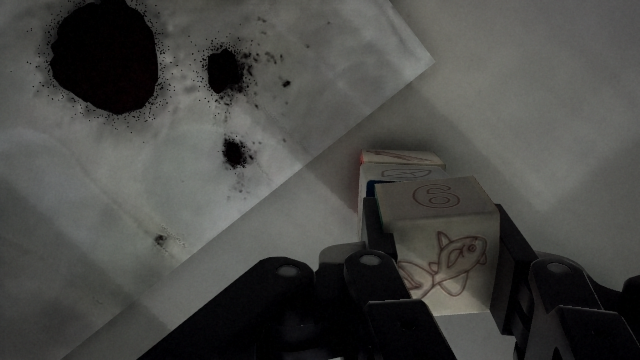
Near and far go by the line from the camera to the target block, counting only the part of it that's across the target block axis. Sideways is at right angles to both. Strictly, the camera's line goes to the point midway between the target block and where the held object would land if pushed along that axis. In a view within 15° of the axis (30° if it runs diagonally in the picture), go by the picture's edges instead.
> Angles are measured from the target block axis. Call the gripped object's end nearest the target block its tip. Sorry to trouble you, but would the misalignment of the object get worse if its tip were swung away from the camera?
No
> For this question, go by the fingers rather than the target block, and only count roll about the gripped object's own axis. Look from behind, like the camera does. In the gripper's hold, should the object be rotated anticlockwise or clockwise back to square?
It should be rotated clockwise by 8 degrees.
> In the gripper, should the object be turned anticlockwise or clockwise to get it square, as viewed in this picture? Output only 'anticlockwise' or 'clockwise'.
clockwise
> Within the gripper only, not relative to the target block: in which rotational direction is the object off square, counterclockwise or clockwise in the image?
Counterclockwise
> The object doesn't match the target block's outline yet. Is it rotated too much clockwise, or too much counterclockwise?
It's rotated too much counterclockwise.
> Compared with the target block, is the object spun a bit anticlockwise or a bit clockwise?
anticlockwise
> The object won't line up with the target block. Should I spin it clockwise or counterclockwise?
Spin it 8° clockwise.
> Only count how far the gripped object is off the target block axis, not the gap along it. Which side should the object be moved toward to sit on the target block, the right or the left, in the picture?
left
